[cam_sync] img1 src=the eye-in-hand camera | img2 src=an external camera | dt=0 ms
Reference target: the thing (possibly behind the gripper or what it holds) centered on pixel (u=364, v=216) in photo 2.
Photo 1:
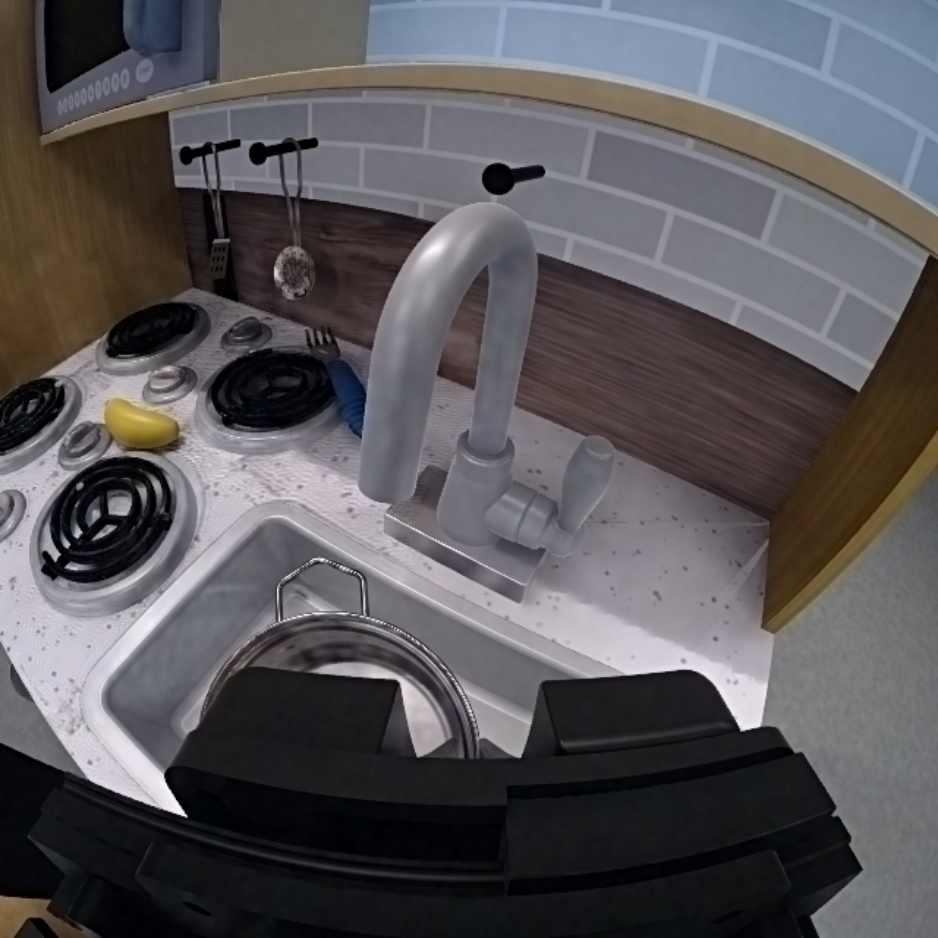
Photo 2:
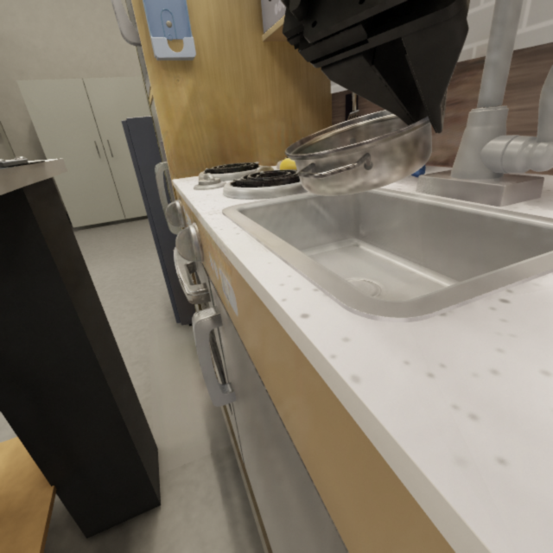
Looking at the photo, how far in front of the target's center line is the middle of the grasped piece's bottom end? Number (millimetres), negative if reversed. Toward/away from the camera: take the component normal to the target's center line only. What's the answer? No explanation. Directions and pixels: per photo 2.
+22.9

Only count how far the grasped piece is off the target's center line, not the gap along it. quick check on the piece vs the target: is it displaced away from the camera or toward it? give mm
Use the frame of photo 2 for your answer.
toward the camera, 22.9 mm

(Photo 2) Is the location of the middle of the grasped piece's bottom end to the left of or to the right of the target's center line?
left

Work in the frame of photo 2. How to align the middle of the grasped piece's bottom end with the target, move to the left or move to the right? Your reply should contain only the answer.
right

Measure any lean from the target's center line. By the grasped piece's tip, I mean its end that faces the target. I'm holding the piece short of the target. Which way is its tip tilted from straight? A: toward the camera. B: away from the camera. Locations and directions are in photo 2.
B
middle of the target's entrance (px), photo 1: (348, 721)
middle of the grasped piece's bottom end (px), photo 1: (350, 751)
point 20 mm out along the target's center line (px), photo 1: (342, 710)
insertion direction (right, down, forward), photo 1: [-0.10, 0.70, 0.70]
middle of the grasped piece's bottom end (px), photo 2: (363, 174)
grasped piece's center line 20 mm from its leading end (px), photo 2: (358, 145)
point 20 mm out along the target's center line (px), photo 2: (365, 192)
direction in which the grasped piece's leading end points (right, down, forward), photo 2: [0.30, 0.82, 0.49]
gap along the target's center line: 37.3 mm
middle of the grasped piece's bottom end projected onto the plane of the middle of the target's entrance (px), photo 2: (361, 224)
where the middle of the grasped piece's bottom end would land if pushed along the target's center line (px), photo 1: (359, 766)
